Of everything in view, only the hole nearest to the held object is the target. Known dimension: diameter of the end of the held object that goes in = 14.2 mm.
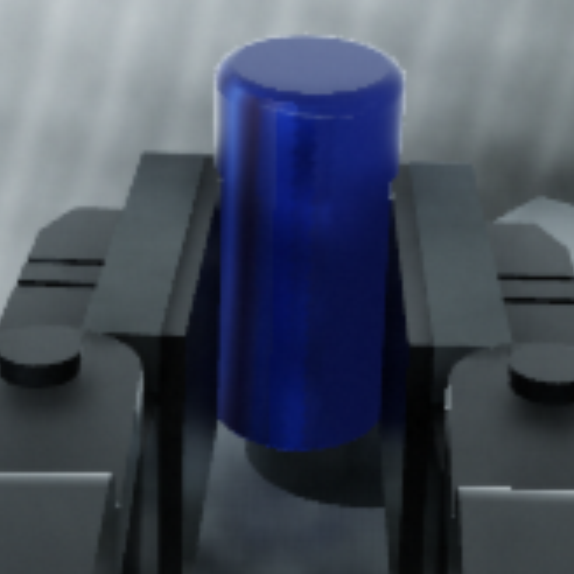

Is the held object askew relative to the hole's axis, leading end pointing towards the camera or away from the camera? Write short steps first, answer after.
Leading end at (298, 404)
30 mm back along its center line: (311, 66)
If it were straight, that would be at (310, 56)
The difference has a component of 8.9 px towards the camera
At about 3.8 px/mm, that's 8.9 / 3.8 = 2.3 mm
Its tail end leans asin(2.3 / 30) = 4° that way, so its leading end points away from the camera
Answer: away

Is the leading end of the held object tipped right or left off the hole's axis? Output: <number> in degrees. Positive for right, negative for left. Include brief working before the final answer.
Leading end at (298, 404)
30 mm back along its center line: (311, 66)
If it were straight, that would be at (310, 56)
The difference has a component of 1.4 px right
At about 12.87 px/mm, that's 1.4 / 12.87 = 0.1 mm
Its tail end leans asin(0.1 / 30) = 0° that way
Answer: 0
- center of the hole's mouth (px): (360, 448)
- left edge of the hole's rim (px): (245, 443)
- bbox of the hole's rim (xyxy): [245, 394, 475, 508]
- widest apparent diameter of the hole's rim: 230 px
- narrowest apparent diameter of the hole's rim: 112 px
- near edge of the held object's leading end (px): (294, 451)
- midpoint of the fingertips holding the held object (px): (304, 304)
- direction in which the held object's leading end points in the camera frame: [-0.04, 0.94, 0.34]
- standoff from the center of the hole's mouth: 4.5 mm
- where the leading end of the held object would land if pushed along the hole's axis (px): (296, 452)
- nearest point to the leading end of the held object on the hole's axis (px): (363, 399)
